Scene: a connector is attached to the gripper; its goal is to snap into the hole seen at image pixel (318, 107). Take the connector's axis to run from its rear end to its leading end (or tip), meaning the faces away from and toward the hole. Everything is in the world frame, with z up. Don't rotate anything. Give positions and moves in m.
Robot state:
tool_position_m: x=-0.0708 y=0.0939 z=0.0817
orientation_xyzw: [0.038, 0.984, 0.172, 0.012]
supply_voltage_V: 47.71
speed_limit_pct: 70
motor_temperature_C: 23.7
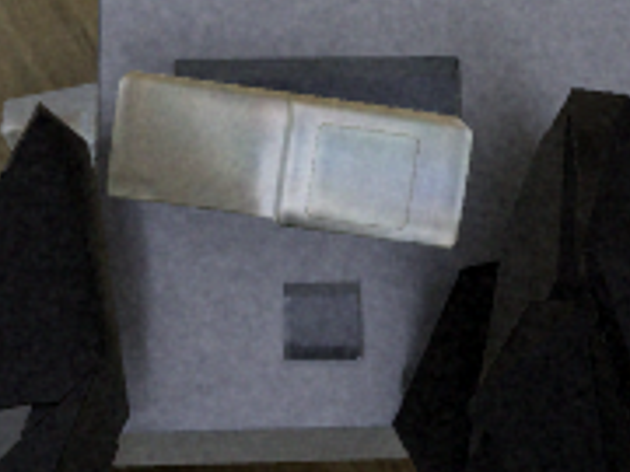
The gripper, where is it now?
x=-0.0708 y=0.0939 z=0.0817

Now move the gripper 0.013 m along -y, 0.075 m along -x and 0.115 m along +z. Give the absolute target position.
x=-0.1458 y=0.0809 z=0.1967
